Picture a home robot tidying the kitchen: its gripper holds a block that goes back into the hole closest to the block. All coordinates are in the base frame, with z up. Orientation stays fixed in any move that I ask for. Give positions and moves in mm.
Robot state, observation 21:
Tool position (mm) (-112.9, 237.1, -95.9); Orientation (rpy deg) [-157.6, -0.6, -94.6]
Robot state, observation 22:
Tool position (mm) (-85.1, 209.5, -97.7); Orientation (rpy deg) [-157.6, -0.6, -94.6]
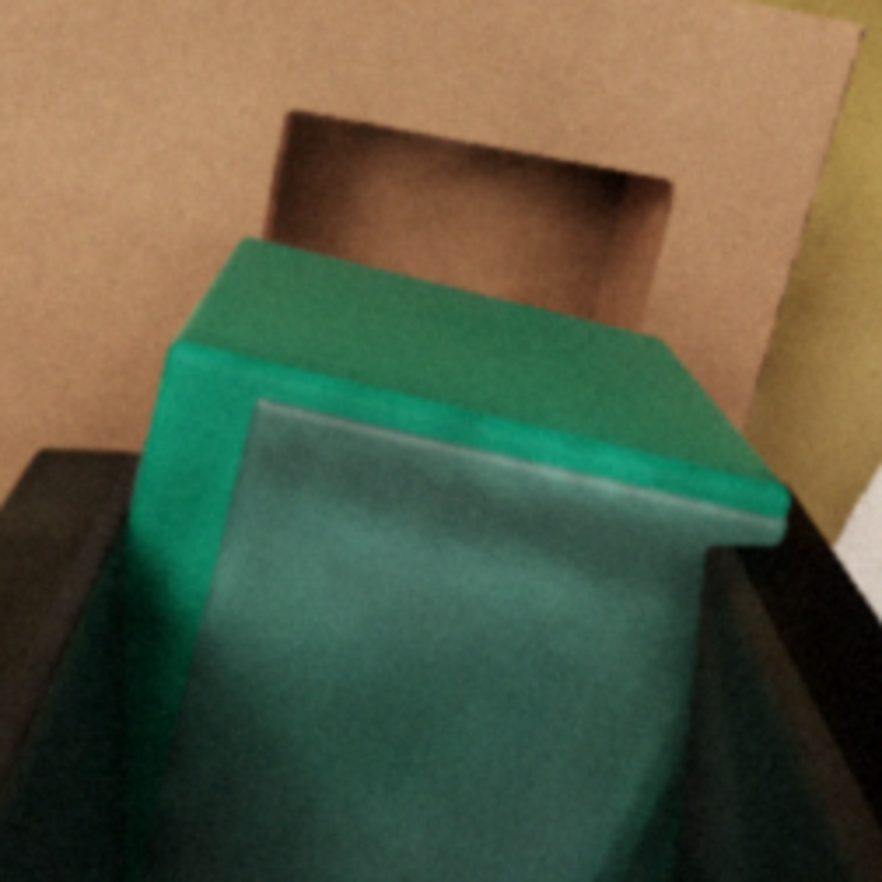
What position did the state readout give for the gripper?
(-85.1, 209.5, -97.7)

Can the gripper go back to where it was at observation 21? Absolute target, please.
(-112.9, 237.1, -95.9)
